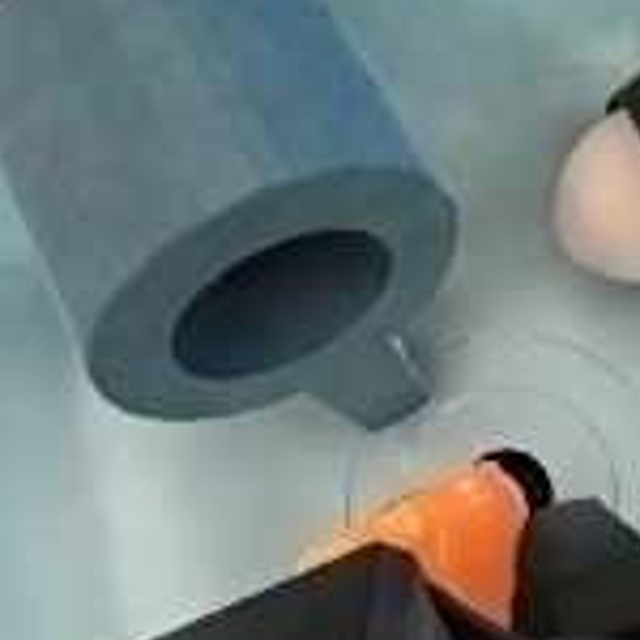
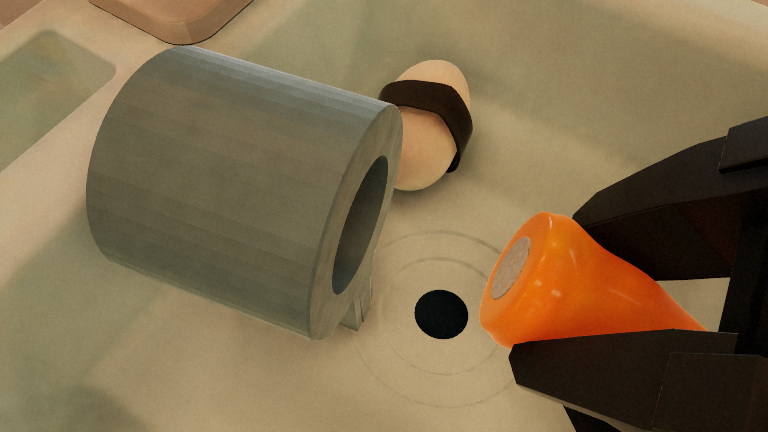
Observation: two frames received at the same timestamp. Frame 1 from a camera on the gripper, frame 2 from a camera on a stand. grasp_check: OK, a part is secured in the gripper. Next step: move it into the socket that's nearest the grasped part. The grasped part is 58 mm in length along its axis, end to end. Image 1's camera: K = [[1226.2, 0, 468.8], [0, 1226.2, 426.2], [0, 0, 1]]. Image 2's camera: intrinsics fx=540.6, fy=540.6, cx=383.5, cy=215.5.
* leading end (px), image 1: [392, 505]
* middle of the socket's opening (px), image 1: [284, 308]
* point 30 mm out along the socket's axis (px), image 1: [373, 479]
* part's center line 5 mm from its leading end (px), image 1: [409, 538]
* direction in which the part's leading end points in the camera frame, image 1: [-0.47, -0.88, 0.07]
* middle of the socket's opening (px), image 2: [362, 225]
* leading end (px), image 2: [509, 266]
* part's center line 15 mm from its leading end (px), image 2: [566, 298]
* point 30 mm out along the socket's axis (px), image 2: [483, 266]
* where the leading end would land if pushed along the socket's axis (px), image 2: [363, 217]
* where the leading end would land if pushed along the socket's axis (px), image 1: [284, 300]
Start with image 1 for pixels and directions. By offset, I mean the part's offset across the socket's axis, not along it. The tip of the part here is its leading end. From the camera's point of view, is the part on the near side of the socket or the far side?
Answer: The near side.
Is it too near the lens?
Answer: Yes
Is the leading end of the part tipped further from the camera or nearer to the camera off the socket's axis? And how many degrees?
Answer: 16° nearer
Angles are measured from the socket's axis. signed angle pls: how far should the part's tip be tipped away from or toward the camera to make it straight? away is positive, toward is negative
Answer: +16°
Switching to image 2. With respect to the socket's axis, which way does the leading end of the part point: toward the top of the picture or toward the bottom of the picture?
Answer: up
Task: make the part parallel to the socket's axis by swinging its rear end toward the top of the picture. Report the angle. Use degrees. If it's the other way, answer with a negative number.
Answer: +10
